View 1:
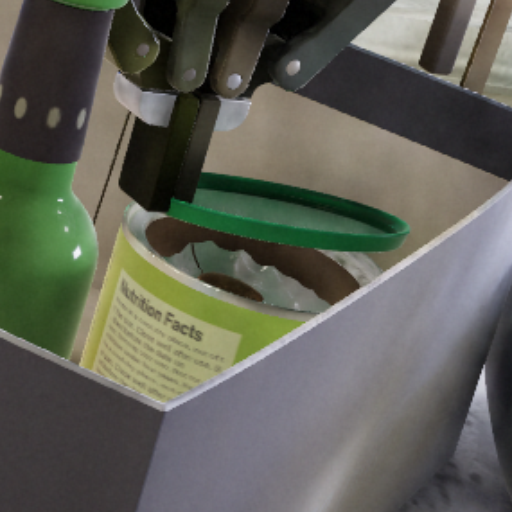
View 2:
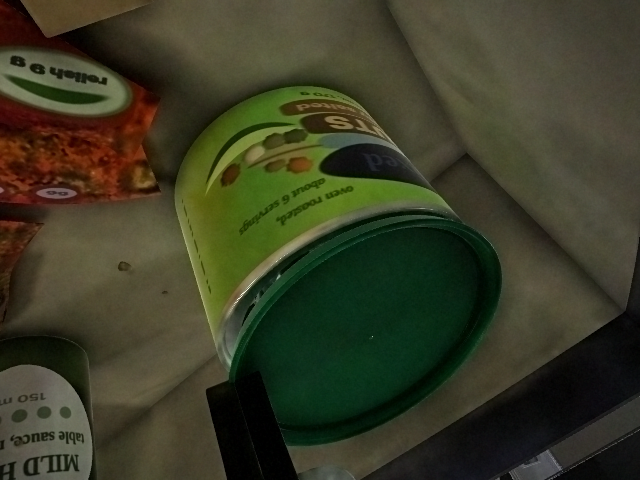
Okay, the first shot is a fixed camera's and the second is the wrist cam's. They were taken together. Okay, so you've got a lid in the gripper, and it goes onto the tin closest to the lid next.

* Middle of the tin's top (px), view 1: (257, 250)
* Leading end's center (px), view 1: (266, 219)
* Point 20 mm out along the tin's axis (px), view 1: (276, 191)
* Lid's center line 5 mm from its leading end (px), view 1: (269, 203)
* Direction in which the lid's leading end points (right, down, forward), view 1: [-0.17, 0.98, 0.12]
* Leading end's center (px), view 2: (369, 335)
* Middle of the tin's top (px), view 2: (353, 311)
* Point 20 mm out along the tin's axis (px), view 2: (383, 366)
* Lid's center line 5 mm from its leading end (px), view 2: (377, 347)
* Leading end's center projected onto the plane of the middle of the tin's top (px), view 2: (354, 308)
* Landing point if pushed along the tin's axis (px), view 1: (257, 248)

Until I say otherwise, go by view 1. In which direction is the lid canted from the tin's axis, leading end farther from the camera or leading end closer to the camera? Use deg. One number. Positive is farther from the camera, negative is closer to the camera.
-10

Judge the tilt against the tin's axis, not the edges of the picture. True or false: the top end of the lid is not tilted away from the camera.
False

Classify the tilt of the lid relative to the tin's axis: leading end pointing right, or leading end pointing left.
Right

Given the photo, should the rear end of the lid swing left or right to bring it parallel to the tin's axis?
Right

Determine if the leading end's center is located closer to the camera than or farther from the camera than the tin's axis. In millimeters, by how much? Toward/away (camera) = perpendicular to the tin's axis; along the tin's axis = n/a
Farther, 1 mm

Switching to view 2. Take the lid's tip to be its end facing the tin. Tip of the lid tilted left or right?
Left
